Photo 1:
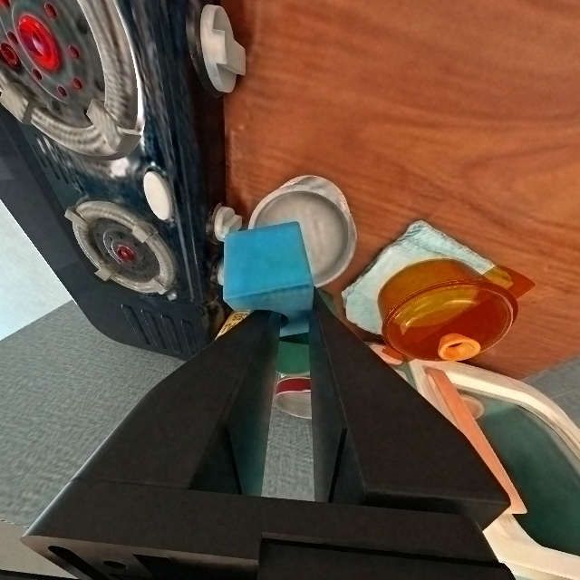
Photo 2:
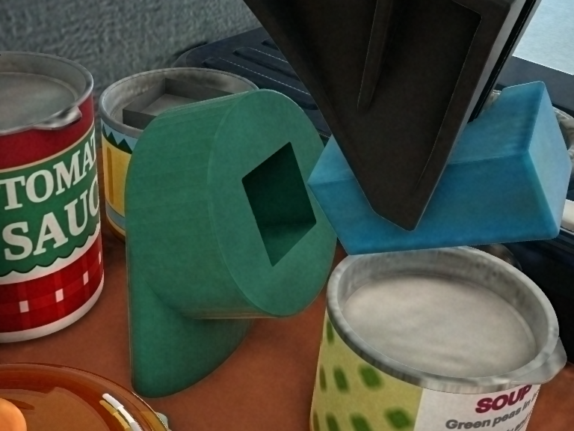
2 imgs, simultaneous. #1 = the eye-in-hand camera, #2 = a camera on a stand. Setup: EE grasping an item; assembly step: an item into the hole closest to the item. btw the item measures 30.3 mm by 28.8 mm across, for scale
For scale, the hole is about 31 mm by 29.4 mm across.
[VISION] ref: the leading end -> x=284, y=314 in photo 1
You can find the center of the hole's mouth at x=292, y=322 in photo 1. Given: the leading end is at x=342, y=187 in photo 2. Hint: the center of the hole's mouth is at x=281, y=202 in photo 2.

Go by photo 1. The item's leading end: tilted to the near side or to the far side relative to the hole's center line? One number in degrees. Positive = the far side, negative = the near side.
1
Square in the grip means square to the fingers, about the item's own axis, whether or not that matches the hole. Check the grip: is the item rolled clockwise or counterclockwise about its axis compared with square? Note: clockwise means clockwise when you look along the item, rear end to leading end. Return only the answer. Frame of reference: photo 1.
counterclockwise
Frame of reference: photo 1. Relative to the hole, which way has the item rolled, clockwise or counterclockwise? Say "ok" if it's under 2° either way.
counterclockwise
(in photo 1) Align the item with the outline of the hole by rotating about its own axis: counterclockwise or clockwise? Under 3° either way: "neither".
clockwise
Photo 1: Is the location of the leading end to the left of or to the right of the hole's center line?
left
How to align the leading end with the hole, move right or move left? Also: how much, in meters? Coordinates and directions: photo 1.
0.003 m right
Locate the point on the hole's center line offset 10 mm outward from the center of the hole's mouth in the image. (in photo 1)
x=291, y=318
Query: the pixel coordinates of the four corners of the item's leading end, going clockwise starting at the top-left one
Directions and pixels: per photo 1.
x=260, y=298, x=303, y=291, x=311, y=331, x=263, y=340
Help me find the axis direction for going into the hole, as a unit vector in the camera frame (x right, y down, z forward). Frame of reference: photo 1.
[0.10, 0.47, 0.88]
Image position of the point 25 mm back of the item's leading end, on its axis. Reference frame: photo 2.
x=418, y=176
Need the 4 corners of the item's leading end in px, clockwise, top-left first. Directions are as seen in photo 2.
x=338, y=119, x=375, y=190, x=346, y=256, x=303, y=184
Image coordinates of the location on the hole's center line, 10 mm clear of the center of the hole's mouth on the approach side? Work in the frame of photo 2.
x=308, y=199
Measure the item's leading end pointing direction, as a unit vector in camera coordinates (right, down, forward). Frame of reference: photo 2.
[-0.82, 0.10, 0.56]
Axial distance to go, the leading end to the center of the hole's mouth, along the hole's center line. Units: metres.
0.021 m
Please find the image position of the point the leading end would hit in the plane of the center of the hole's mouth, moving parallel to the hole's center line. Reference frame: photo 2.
x=284, y=194
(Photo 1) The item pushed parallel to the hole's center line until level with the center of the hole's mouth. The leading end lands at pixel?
x=287, y=323
